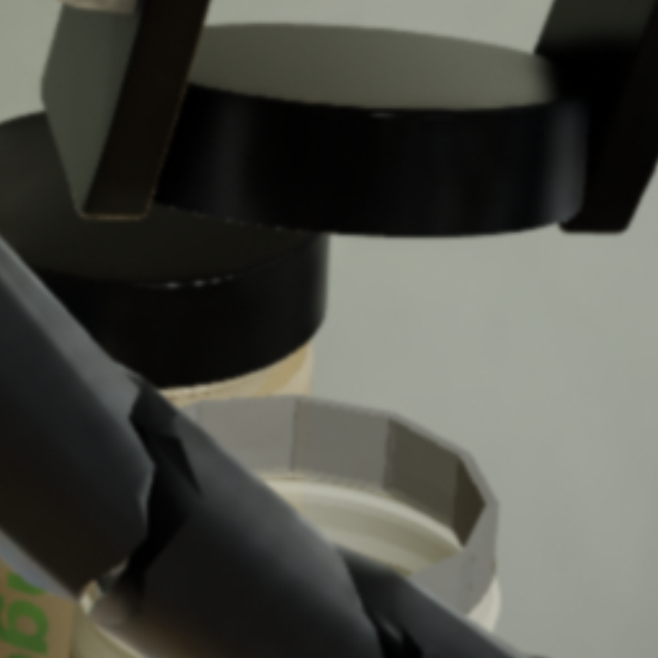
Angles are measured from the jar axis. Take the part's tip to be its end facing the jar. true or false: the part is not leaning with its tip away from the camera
true
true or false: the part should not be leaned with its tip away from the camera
false
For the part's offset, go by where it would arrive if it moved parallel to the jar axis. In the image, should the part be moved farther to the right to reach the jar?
No
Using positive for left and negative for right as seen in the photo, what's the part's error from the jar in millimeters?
-3 mm
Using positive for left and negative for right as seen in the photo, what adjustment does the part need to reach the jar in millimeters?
+3 mm
